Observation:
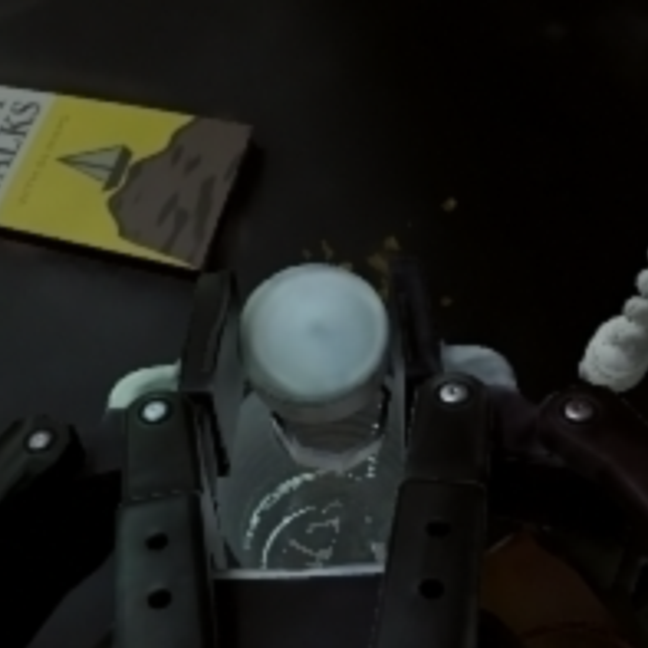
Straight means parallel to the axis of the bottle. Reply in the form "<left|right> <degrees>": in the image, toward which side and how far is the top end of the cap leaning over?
left 5
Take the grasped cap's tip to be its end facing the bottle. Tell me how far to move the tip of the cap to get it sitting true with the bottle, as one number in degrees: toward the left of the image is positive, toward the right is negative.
5°
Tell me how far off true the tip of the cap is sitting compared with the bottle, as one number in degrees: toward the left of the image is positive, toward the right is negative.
-5°
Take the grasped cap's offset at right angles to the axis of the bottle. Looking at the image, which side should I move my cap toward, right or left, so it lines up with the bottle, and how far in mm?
Right, 2.8 mm
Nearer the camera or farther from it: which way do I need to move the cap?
Nearer the camera.
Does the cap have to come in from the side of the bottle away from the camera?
Yes
